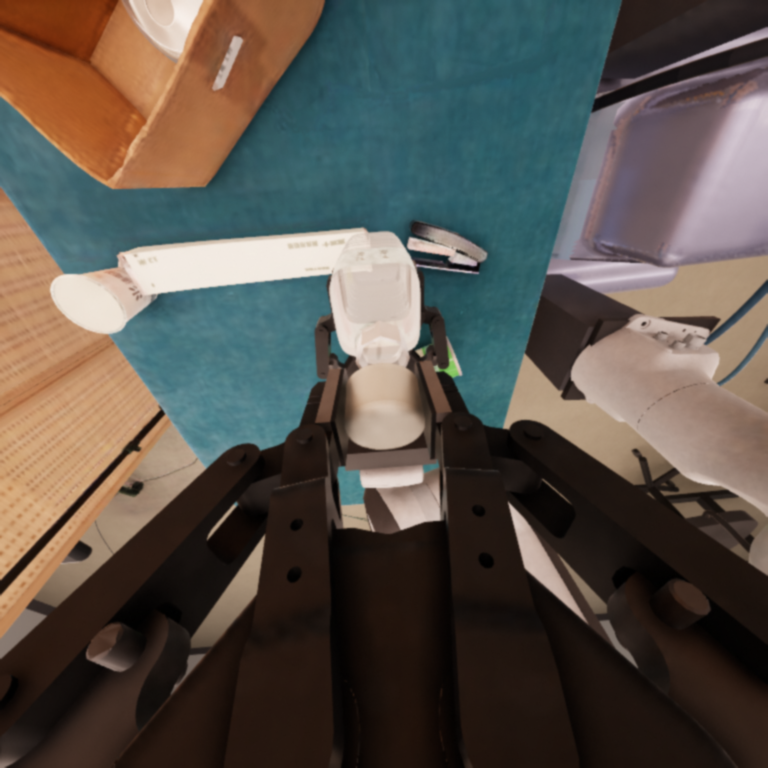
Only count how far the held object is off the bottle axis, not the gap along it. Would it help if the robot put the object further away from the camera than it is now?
No
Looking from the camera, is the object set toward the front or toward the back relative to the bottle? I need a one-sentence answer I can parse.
It is set toward the back.
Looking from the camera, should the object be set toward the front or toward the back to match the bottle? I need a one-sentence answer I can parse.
It should be set toward the front.
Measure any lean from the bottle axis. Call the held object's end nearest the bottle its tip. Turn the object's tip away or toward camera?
away
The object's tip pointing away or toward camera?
toward
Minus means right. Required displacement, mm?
-1.0 mm
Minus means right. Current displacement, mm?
1.0 mm
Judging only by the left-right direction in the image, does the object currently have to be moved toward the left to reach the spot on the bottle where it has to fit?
No
